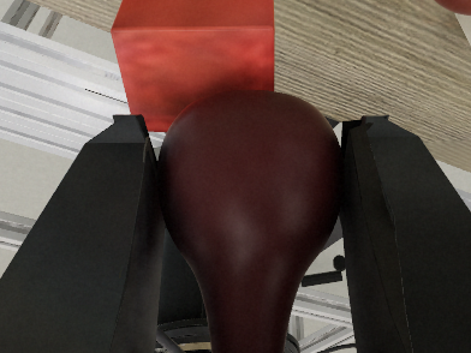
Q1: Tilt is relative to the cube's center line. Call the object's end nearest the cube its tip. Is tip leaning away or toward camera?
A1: toward

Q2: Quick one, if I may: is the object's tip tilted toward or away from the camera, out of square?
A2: Toward

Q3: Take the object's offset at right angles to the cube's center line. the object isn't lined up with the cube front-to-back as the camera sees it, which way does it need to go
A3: forward, toward the camera

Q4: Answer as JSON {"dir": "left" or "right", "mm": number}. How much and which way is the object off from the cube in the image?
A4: {"dir": "right", "mm": 10.5}
